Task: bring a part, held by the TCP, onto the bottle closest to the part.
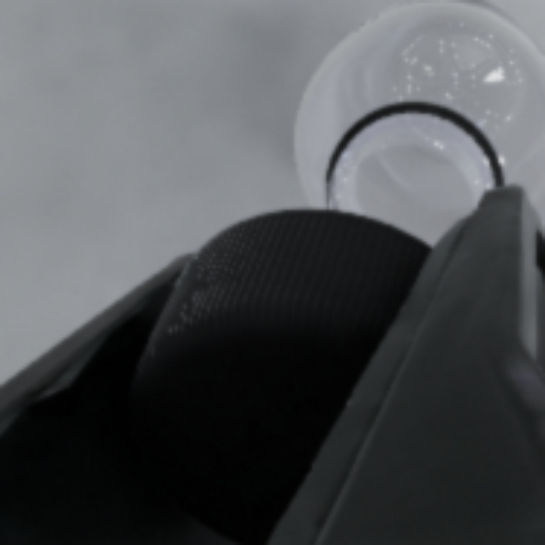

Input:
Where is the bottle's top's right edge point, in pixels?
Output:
[485, 214]

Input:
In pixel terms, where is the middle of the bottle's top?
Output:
[406, 212]

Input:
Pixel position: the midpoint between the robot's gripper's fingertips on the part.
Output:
[324, 204]

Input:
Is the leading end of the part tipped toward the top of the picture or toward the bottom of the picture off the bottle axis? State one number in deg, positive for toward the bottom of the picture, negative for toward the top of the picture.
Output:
-19

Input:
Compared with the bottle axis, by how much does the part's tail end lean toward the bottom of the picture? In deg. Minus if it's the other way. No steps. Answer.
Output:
+19

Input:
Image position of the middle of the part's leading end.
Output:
[331, 347]

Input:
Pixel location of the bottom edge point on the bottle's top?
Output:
[406, 287]

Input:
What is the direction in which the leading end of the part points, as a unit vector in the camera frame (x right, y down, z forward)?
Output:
[0.15, -0.58, 0.80]

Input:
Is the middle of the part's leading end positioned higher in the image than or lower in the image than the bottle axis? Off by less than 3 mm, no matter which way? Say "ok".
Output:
Higher

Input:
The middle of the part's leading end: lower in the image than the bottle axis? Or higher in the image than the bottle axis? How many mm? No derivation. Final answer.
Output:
6 mm higher

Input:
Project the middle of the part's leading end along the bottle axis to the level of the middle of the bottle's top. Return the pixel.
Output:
[409, 172]

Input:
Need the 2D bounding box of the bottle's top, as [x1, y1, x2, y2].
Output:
[329, 135, 485, 286]

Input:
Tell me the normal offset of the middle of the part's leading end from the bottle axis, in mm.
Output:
6
